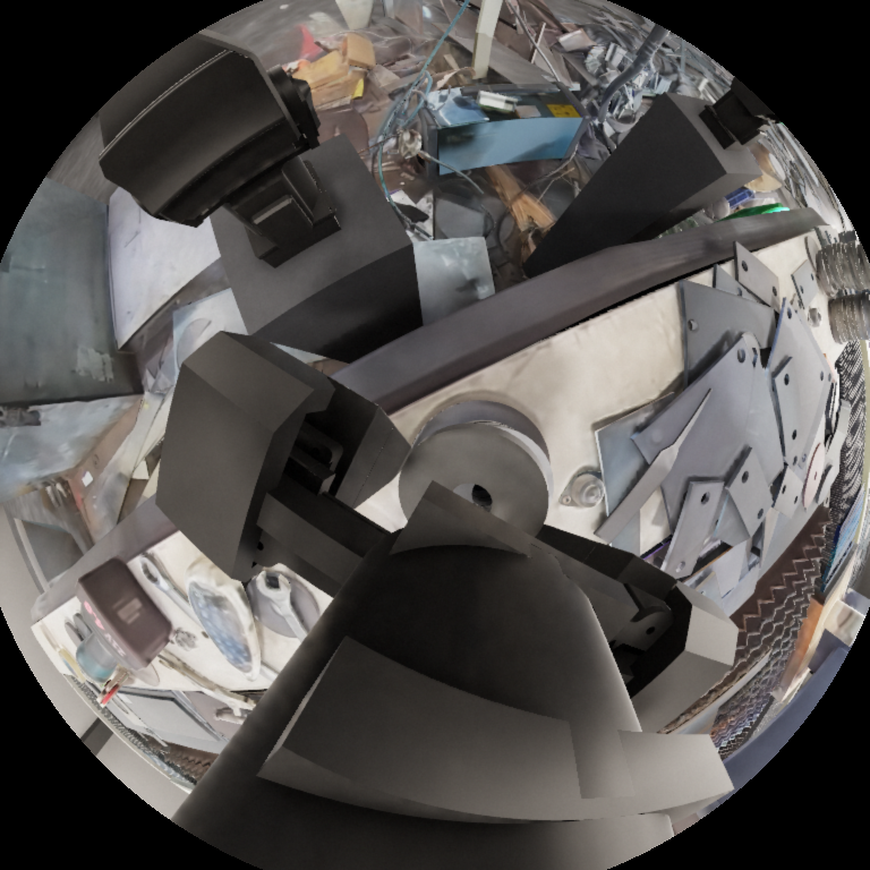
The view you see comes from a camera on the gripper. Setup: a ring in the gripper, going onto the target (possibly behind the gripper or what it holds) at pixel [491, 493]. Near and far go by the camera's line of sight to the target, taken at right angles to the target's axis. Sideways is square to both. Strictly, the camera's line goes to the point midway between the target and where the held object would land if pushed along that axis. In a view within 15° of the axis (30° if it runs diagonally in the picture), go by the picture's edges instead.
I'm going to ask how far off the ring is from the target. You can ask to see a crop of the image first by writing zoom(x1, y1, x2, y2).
zoom(300, 300, 610, 610)
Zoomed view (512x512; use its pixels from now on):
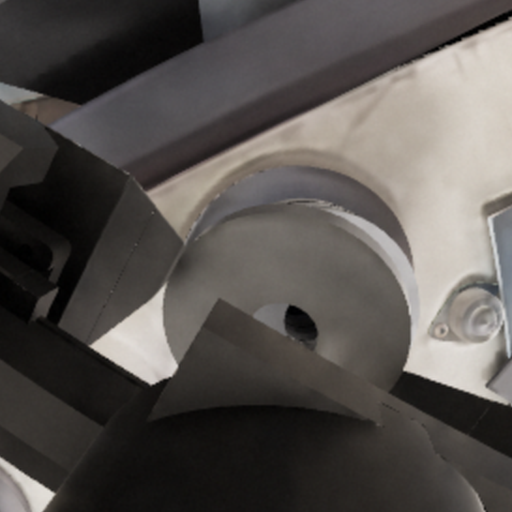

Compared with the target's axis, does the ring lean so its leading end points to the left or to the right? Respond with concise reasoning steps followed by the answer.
Leading end at (287, 320)
10 mm back along its center line: (281, 338)
If it were straight, that would be at (291, 332)
The difference has a component of 12.0 px to the left
At about 3.52 px/mm, that's 12.0 / 3.52 = 3.4 mm
Its back end leans asin(3.4 / 10) = 20° that way, so its leading end points to the right
=> Right

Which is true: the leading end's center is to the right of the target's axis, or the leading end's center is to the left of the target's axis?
Left

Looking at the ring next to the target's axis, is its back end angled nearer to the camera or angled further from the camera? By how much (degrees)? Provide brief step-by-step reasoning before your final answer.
Leading end at (287, 320)
10 mm back along its center line: (281, 338)
If it were straight, that would be at (291, 332)
The difference has a component of 1.7 px further from the camera
At about 3.25 px/mm, that's 1.7 / 3.25 = 0.5 mm
Its back end leans asin(0.5 / 10) = 3° that way, so its leading end points nearer to the camera
=> Further, 3°

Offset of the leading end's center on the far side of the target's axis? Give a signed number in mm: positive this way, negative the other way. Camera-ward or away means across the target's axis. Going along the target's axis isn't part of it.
-10.2

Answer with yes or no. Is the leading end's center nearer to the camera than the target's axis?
Yes

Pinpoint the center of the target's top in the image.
(316, 320)

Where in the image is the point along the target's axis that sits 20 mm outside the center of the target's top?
(328, 341)

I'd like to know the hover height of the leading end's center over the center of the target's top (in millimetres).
15.8 mm

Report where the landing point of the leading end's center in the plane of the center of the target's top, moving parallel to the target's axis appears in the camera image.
(281, 305)

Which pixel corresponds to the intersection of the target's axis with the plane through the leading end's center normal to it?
(325, 336)
